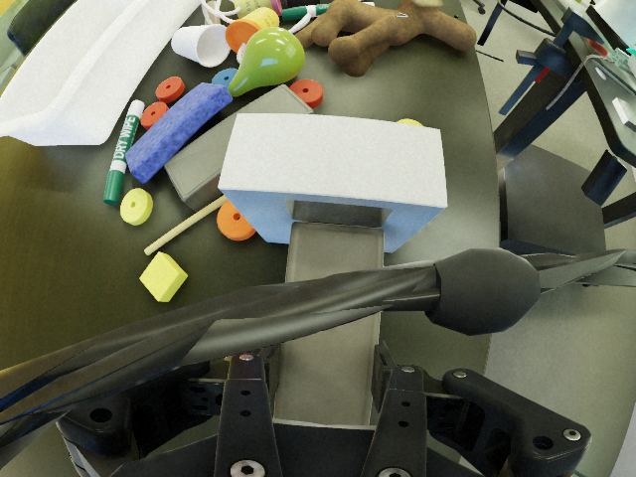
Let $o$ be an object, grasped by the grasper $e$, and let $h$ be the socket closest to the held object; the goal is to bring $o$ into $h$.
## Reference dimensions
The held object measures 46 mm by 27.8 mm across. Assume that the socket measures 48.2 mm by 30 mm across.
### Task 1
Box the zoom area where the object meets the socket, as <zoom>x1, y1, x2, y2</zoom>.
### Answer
<zoom>200, 117, 560, 477</zoom>
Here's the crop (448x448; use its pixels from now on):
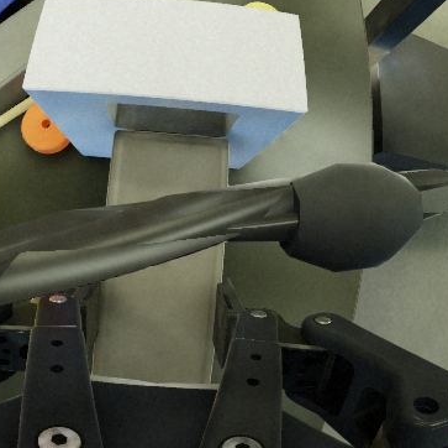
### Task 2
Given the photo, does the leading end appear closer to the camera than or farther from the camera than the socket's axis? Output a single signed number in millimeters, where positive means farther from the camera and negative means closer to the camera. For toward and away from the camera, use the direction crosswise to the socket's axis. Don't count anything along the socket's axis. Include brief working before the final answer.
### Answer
Leading end at [170, 142], socket at [171, 121]
Gap along the axis ≈ 4.4 mm
Pushed straight in, it lands at [171, 132]
Its miss has a component of 11.1 px farther from the camera
Scale that way ≈ 0.74 px/mm
Offset = 11.1 / 0.74 = 15.0 mm
Final answer: 15.0
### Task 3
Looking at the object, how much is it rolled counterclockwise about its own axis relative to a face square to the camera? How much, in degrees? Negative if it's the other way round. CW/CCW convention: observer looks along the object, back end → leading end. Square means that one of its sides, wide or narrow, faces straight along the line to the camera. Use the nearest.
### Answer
-3
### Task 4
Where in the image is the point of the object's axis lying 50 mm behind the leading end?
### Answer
[161, 260]
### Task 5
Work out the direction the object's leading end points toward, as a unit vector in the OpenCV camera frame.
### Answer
[0.09, -0.97, 0.24]
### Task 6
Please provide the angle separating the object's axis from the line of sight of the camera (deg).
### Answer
75 deg
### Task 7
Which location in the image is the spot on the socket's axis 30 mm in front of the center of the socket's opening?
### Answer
[164, 198]
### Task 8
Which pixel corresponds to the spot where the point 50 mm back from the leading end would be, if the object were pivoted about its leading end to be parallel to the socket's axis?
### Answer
[159, 260]
